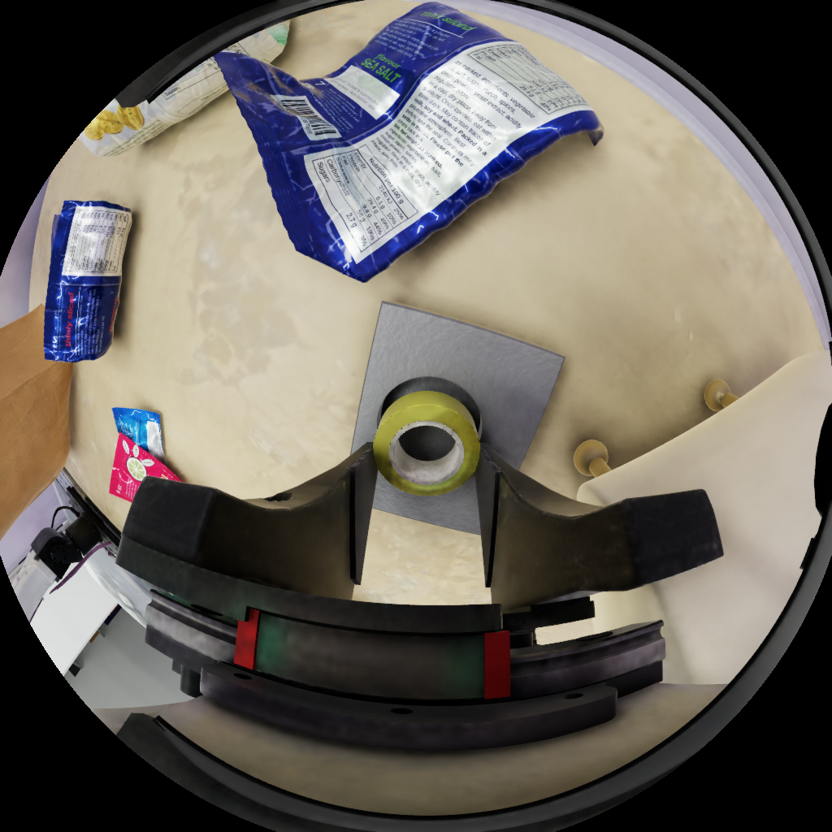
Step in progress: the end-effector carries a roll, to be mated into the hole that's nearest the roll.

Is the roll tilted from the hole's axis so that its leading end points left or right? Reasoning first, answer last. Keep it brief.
Leading end at (427, 436)
10 mm back along its center line: (426, 446)
If it were straight, that would be at (425, 445)
The difference has a component of 1.3 px right
At about 2.14 px/mm, that's 1.3 / 2.14 = 0.6 mm
Its rear end leans asin(0.6 / 10) = 3° that way, so its leading end points left
Final answer: left
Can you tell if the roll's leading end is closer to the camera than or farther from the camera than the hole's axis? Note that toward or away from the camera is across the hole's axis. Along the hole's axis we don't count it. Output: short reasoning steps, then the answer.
Leading end at (427, 436), hole at (428, 428)
Gap along the axis ≈ 2.7 mm
Pushed straight in, it lands at (427, 434)
Its miss has a component of 6.2 px farther from the camera
Scale that way ≈ 1.81 px/mm
Offset = 6.2 / 1.81 = 3.4 mm
Final answer: farther
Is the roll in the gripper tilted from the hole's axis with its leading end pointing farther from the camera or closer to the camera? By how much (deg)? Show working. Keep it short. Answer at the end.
Leading end at (427, 436)
10 mm back along its center line: (426, 446)
If it were straight, that would be at (425, 445)
The difference has a component of 0.9 px farther from the camera
At about 1.89 px/mm, that's 0.9 / 1.89 = 0.5 mm
Its rear end leans asin(0.5 / 10) = 3° that way, so its leading end points closer to the camera
Final answer: closer, 3°
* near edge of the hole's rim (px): (437, 377)
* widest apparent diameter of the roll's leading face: 97 px
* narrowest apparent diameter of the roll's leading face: 85 px
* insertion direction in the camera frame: [0.11, -0.37, 0.92]
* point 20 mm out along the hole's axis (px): (425, 446)
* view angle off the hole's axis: 24°
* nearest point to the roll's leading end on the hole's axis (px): (428, 430)
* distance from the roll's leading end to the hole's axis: 3.4 mm
